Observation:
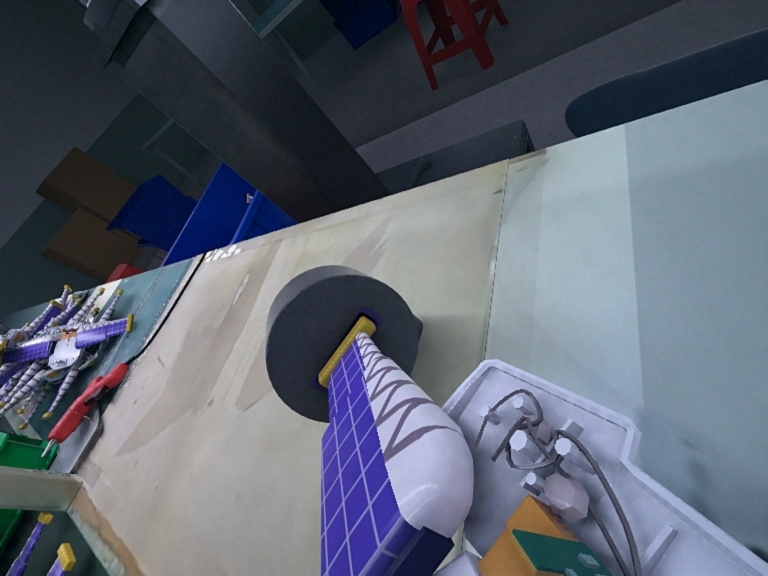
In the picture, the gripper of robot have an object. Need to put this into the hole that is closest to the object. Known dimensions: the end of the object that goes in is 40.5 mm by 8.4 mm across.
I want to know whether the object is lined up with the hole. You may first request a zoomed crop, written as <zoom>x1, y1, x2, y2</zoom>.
<zoom>260, 186, 650, 576</zoom>
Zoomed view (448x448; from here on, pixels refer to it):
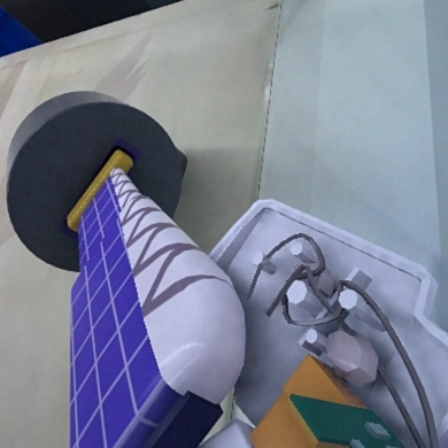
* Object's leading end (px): (98, 187)
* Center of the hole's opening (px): (100, 190)
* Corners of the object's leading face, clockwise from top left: (117, 147), (130, 157), (79, 226), (65, 217)
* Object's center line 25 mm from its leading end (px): (105, 209)
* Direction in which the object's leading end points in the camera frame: [-0.22, -0.19, 0.96]
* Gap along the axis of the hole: 4.0 mm
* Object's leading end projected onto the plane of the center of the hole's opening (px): (96, 184)
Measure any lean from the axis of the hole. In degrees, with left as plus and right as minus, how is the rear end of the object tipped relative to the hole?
+6°
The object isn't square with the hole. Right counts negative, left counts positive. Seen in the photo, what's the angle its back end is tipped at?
6°
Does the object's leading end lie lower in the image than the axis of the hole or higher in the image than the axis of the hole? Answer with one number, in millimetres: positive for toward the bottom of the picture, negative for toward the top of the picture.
-3.2
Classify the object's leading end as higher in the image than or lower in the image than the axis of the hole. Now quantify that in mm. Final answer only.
3.2 mm higher
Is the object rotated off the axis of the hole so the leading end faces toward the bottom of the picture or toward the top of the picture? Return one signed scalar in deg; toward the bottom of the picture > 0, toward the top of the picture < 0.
-1
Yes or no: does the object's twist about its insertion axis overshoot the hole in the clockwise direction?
Yes
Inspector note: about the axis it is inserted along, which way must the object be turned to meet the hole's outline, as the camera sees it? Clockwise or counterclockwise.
counterclockwise
